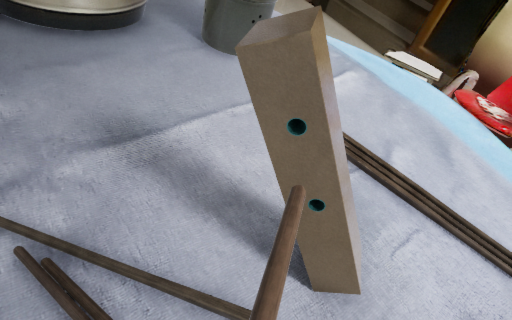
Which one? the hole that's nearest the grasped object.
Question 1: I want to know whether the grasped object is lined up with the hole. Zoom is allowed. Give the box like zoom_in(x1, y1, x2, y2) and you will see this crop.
zoom_in(170, 30, 410, 270)
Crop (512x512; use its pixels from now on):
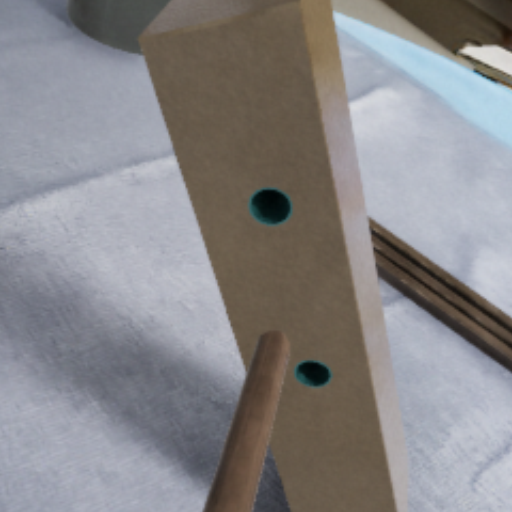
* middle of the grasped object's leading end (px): [275, 339]
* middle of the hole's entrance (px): [270, 206]
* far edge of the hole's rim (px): [266, 223]
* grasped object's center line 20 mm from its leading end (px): [244, 449]
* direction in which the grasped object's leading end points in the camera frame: [0.28, -0.55, 0.79]
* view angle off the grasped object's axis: 40 degrees
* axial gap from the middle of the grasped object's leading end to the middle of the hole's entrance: 34.8 mm
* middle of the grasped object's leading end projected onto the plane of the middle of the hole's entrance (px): [305, 204]
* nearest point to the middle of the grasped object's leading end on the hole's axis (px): [231, 338]
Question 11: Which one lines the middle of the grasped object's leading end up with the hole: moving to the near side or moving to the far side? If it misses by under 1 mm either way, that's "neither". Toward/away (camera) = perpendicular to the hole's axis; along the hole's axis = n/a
far side
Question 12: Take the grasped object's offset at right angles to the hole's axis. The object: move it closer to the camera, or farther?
Farther
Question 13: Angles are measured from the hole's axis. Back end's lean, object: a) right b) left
b
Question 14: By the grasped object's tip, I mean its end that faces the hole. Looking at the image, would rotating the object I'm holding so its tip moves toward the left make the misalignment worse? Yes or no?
No
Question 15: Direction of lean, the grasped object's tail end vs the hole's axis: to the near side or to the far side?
near side
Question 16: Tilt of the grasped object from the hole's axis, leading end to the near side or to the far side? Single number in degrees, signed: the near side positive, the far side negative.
-3
